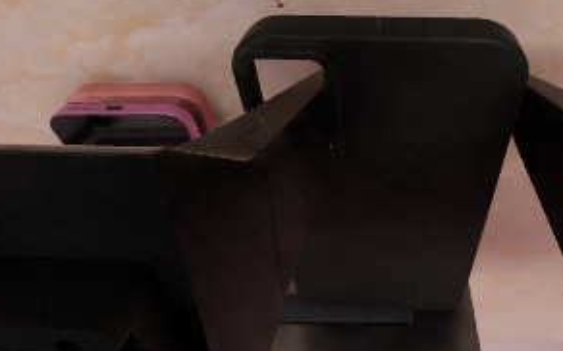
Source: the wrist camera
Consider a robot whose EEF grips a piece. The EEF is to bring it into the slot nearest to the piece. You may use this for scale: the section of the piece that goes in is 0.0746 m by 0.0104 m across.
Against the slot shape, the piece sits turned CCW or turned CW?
CW
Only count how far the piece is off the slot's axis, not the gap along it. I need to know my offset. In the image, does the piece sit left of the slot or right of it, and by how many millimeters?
Right of it, 23.4 mm
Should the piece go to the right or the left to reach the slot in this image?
The left
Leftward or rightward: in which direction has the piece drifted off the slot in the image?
Rightward
